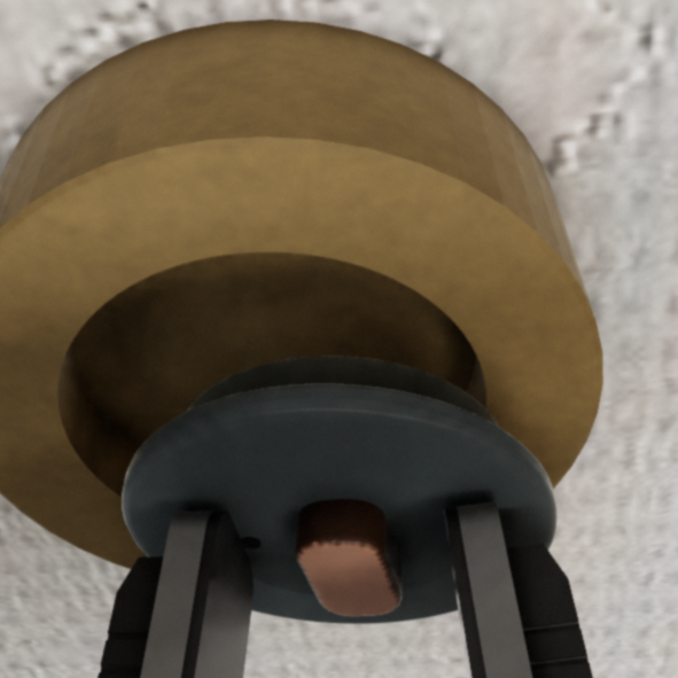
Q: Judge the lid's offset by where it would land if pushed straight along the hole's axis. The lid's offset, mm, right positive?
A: 10.2 mm
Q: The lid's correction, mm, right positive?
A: -10.2 mm
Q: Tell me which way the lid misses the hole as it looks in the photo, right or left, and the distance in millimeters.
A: Right, 10.2 millimeters
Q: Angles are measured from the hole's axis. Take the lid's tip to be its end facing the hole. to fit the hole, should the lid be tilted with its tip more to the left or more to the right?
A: left
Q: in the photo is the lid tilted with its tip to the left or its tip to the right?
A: right
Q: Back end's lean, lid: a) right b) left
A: b
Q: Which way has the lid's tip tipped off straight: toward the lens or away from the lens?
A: Toward the lens, by 6°.
